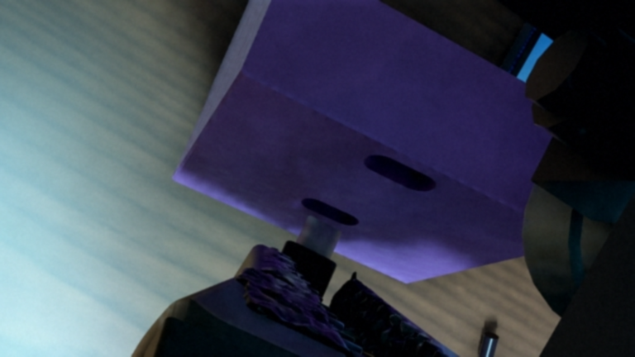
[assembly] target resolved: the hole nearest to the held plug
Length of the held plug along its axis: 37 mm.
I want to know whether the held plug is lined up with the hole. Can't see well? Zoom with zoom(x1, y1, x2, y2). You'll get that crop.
zoom(270, 190, 400, 320)
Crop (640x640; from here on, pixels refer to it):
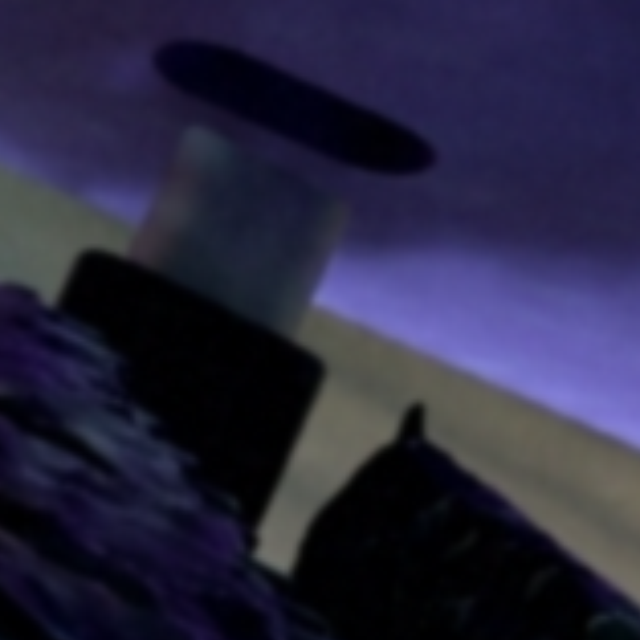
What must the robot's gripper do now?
Tilt the held plug's rear end 6° right and 8° toward the camera, pivoting on its leading end. Shift the held plug 2.3 mm toward the camera. Then slide it straight in.
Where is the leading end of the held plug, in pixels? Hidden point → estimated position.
(270, 167)
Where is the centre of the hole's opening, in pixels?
(294, 109)
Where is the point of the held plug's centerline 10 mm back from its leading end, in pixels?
(173, 378)
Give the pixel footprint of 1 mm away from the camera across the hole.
7.9
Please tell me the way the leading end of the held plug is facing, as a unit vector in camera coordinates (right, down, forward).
[0.41, -0.88, 0.24]
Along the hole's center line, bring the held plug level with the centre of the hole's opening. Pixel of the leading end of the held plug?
(284, 125)
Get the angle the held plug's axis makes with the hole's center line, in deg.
10°
